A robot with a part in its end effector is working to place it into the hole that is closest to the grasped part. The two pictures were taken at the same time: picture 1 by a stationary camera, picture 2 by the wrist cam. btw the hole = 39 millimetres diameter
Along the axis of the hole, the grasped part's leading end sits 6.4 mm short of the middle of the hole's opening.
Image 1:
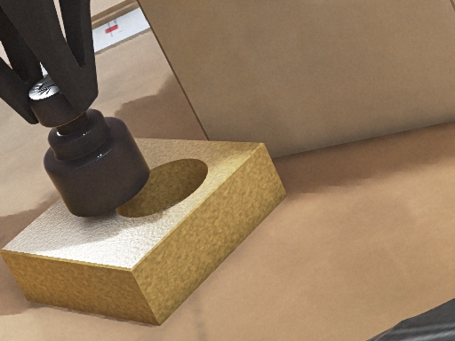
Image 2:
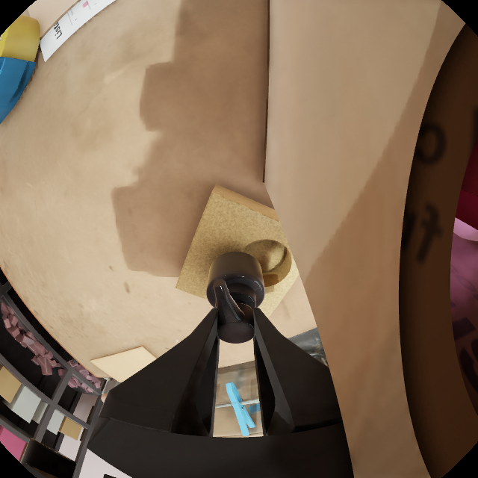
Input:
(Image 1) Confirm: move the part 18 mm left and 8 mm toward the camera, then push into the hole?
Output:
Not yet. That move goes the wrong way. Swing the part's back end 4° away from the camera, pivoting on its leading end. Shift the part 18 mm right and 8 mm toward the camera. Then push it straight in.
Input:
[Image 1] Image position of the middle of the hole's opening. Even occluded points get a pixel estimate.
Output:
(161, 187)
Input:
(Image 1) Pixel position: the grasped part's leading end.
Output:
(108, 187)
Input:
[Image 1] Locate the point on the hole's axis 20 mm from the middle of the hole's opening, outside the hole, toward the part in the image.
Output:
(139, 144)
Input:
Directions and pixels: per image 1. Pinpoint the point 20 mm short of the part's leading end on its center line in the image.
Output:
(85, 147)
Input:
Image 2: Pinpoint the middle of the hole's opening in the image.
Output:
(264, 264)
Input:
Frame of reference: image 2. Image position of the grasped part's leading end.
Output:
(235, 273)
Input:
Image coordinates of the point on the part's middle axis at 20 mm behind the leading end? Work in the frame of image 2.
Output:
(235, 294)
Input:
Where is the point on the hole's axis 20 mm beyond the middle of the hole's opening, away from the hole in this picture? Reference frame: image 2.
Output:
(267, 282)
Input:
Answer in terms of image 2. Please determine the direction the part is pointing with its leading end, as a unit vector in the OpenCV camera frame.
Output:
[-0.02, -0.49, 0.87]
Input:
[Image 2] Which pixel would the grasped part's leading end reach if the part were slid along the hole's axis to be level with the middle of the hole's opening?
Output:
(235, 268)
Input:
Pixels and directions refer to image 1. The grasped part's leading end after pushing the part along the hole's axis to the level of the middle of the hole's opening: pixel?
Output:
(115, 200)
